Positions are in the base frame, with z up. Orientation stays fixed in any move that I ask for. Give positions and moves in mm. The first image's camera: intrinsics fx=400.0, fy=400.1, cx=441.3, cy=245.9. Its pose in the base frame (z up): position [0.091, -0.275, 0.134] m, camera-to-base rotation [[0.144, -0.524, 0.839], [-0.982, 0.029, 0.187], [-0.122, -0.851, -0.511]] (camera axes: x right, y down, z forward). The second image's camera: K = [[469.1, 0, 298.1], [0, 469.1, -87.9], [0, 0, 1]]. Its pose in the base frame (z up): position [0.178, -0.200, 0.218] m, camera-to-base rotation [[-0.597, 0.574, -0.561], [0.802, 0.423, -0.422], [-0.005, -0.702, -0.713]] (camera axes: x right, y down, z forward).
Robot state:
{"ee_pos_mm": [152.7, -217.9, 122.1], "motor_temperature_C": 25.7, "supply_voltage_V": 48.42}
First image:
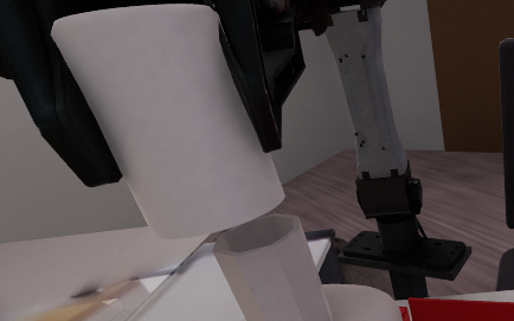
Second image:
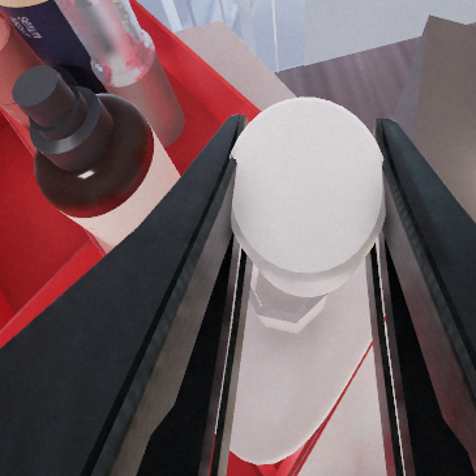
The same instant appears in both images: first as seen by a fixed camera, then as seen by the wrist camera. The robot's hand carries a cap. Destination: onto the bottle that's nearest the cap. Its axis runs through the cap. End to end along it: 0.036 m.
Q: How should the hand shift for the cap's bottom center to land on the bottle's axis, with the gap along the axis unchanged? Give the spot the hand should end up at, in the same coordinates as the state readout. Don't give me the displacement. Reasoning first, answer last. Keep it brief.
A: Now at [152.7, -217.9, 122.1]
Move by [7.5, -0.1, 0.0]
x: 152.7 + 7.5 = 160.2
y: -217.9 - 0.1 = -218.0
z: 122.1 + 0.0 = 122.1
So: [160.2, -218.0, 122.1]
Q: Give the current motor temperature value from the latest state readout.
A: 25.7 C
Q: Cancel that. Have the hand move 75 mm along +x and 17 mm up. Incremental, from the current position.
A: [75.0, 0.0, 17.0]
